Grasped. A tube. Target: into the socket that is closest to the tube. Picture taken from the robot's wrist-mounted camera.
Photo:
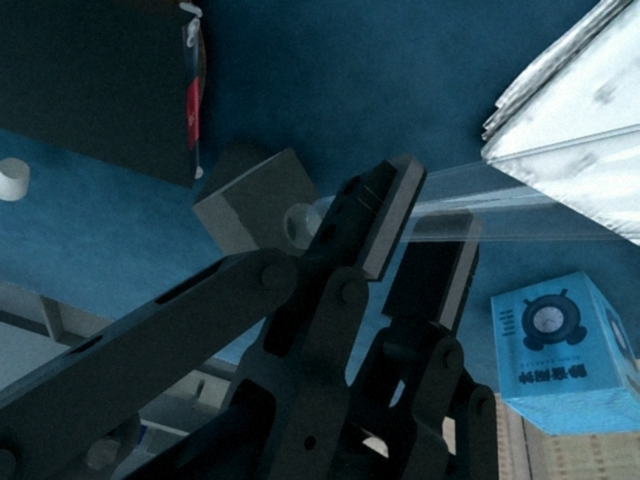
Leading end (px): (324, 220)
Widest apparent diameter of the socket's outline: 42 px
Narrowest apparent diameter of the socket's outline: 34 px
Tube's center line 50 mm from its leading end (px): (396, 211)
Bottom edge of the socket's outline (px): (308, 246)
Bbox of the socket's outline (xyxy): [285, 205, 320, 246]
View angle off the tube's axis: 28.4°
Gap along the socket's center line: 21.4 mm
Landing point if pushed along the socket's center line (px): (298, 226)
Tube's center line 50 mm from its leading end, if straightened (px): (413, 201)

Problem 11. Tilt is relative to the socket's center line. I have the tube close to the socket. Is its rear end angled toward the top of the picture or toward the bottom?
Bottom

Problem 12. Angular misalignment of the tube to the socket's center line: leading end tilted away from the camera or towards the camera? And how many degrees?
Away, 10.0°

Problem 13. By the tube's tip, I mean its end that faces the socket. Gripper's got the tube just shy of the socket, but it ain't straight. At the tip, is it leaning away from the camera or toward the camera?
Away

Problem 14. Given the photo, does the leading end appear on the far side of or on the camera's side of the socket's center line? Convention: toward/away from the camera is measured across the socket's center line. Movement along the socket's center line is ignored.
Camera's side

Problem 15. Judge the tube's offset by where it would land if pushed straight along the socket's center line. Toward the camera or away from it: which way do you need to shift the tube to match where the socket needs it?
Away
